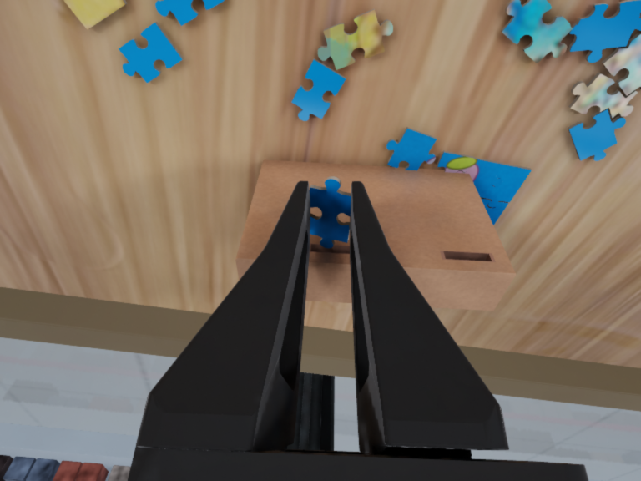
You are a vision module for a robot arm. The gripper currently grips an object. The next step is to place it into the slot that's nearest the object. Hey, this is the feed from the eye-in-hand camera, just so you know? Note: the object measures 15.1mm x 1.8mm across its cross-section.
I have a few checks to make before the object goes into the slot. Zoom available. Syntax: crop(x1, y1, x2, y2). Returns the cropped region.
crop(270, 160, 390, 280)
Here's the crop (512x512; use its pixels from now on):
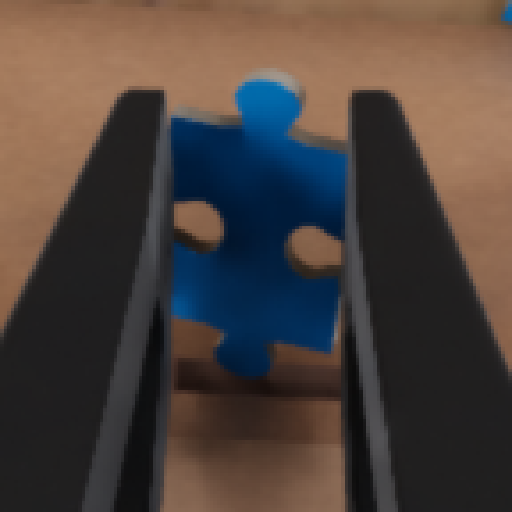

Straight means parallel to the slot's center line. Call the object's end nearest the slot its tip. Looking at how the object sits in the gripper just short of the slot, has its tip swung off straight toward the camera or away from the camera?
Its tip has swung 2° toward the camera.

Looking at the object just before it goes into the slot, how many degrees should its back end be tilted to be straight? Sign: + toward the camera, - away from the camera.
+2°

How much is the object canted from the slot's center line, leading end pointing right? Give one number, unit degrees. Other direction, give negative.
-1

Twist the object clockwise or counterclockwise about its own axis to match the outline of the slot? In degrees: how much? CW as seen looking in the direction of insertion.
Counterclockwise, 15°

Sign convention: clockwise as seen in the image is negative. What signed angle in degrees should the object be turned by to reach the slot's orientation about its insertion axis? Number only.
15

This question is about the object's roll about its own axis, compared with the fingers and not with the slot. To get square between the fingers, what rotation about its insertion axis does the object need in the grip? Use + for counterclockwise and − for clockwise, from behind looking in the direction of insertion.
14°

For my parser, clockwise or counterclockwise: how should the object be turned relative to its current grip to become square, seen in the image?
counterclockwise

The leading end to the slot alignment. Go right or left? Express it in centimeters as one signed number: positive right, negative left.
0.3

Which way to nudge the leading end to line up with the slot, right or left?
Right
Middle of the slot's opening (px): x=273, y=379
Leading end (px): x=243, y=369
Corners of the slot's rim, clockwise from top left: x=176, y=358, x=370, y=369, x=372, y=401, x=173, y=390
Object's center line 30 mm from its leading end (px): x=272, y=75
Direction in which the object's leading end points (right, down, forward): [-0.06, 0.74, 0.67]
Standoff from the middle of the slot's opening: 0.1 cm
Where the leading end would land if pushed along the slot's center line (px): x=243, y=378
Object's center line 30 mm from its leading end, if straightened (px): x=265, y=81
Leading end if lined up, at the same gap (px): x=274, y=371
